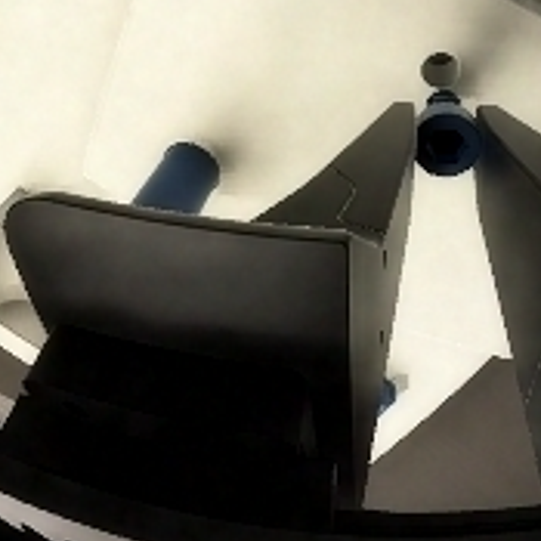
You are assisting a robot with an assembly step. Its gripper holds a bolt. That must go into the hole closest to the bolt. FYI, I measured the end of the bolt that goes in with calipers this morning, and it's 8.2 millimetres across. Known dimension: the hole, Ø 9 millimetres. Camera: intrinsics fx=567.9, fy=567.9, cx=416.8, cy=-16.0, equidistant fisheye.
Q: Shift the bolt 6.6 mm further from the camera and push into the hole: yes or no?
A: No. That move goes the wrong way. Swing the bolt's tail end 11° further from the camera, pivoting on its leading end. Move the bolt 6.6 mm nearer to the camera. Then slide it straight in.

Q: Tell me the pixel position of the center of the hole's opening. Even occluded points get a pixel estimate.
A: (440, 71)

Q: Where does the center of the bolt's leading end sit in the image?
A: (443, 106)

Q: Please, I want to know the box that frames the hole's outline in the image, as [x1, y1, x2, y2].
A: [421, 53, 459, 88]

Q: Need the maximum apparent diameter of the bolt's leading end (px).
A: 36 px

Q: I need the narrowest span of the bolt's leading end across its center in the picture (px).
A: 34 px

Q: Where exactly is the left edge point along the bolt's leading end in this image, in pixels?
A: (425, 107)

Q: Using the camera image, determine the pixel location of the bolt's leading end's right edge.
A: (461, 104)

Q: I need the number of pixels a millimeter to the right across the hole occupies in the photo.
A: 4.3

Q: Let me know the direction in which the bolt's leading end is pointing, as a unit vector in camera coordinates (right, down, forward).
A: [0.02, -0.05, 1.00]

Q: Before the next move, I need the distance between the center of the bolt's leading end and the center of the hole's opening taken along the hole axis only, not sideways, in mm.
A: 5.2 mm

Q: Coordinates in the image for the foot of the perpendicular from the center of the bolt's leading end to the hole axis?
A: (441, 79)

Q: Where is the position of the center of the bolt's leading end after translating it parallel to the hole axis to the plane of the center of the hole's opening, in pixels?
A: (442, 96)

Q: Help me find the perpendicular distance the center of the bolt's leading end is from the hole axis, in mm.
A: 6.6 mm
